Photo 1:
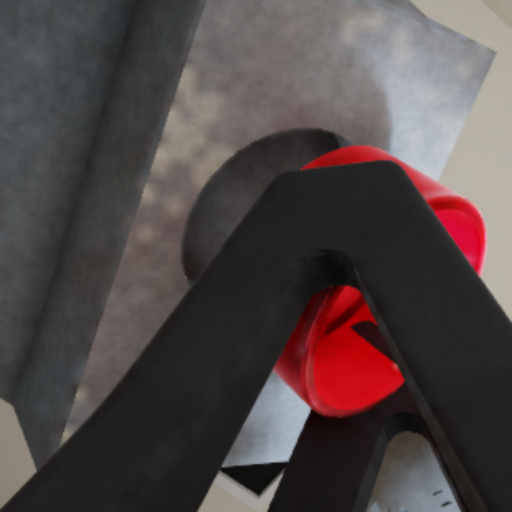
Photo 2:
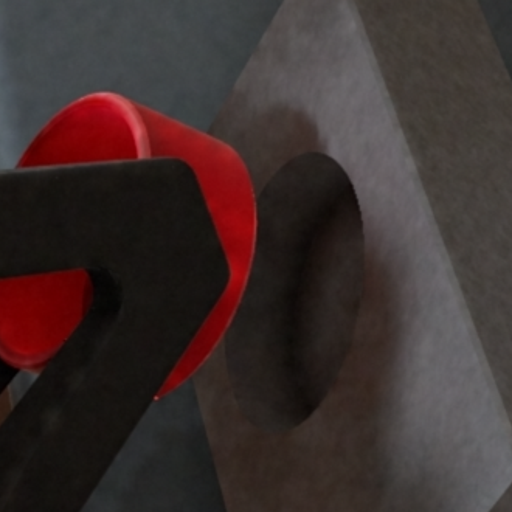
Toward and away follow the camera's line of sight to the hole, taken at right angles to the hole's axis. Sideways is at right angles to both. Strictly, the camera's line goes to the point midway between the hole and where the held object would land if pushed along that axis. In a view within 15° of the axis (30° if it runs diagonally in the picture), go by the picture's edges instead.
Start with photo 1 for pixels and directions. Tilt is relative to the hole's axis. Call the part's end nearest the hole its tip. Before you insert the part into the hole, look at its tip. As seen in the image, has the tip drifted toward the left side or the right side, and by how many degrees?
The left side, 6 degrees
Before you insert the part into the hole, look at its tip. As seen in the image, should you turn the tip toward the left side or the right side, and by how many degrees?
The right side, 6 degrees
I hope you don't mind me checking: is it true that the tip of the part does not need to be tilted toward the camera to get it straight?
Yes
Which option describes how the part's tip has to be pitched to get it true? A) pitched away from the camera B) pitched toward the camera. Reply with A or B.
A
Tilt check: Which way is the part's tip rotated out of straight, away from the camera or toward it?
The tip is rotated 10° toward the camera.
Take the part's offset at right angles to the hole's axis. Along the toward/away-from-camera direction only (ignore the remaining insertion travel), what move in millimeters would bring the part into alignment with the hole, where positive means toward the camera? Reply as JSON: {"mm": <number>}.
{"mm": -4}
